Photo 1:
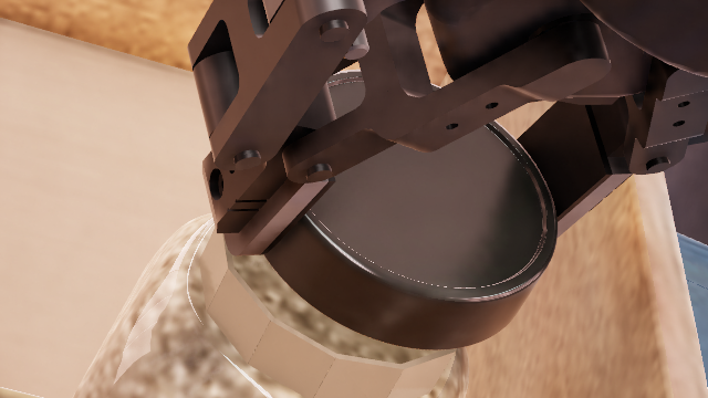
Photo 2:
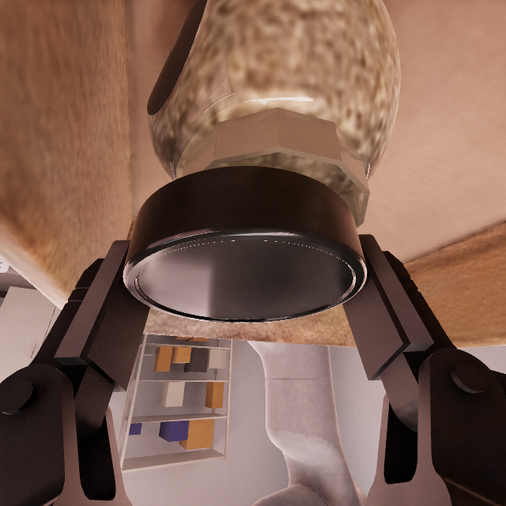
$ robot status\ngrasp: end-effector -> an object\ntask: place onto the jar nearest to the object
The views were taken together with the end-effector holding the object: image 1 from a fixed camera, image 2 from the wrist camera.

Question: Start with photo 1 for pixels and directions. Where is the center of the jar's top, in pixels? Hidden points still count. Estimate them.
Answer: (349, 264)

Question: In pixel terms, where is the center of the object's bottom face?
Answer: (387, 231)

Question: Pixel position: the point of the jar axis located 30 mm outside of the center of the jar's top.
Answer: (403, 163)

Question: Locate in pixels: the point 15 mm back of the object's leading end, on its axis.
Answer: (414, 184)

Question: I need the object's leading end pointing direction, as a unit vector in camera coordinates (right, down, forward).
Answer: [-0.36, 0.66, 0.65]

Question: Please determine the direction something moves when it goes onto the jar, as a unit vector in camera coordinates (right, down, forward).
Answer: [-0.37, 0.71, 0.60]

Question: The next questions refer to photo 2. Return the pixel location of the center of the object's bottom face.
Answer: (246, 245)

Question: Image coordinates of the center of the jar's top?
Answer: (271, 222)

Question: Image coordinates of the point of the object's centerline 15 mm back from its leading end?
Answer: (246, 290)

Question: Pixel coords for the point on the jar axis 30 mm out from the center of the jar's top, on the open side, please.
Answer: (273, 316)

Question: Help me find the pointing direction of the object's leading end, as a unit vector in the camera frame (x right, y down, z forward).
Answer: [-0.02, -0.87, 0.49]

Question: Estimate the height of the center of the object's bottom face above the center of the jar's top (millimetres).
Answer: 7 mm

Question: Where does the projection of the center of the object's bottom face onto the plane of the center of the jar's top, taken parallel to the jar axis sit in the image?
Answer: (246, 227)

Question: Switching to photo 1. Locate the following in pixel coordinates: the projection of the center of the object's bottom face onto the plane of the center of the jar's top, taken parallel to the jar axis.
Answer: (375, 253)

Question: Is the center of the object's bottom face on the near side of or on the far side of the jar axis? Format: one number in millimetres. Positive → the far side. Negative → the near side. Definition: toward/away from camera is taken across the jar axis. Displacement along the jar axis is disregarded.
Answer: +8

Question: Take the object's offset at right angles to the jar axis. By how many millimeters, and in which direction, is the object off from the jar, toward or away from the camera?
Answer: 8 mm away from the camera

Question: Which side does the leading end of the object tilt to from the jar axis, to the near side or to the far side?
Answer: Far side

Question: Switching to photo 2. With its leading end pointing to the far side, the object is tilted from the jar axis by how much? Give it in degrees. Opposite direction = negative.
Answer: +3

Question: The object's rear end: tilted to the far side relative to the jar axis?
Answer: No
